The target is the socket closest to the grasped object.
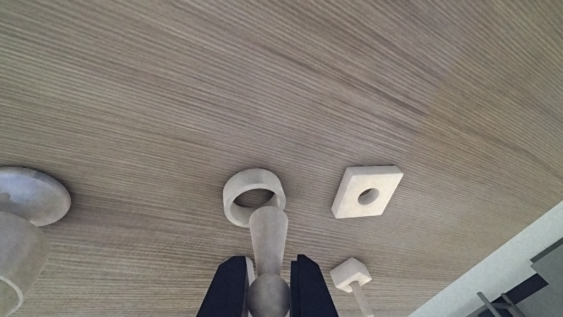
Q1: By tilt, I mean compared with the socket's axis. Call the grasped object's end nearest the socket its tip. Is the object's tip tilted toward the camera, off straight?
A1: No.
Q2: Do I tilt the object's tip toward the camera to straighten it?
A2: Yes.
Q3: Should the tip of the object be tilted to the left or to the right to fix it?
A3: The tip should be tilted to the left.
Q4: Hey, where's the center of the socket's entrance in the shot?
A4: (255, 207)
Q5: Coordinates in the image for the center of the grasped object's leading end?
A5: (268, 221)
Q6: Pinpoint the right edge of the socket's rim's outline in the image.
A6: (280, 201)
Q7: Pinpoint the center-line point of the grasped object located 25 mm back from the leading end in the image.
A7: (268, 251)
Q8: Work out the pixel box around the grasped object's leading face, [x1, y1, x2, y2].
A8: [249, 205, 288, 236]
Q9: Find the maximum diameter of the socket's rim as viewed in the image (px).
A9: 50
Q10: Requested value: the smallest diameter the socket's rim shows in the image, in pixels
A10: 34
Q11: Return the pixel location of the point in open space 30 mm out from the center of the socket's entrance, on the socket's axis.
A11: (263, 245)
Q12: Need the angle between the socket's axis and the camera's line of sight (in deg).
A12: 47
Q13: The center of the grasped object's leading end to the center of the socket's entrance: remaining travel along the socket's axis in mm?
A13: 13.8 mm
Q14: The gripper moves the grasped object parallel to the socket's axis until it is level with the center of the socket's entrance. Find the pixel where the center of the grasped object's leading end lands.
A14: (264, 205)
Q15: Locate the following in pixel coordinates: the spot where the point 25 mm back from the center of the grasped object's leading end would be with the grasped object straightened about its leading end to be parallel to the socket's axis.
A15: (277, 257)
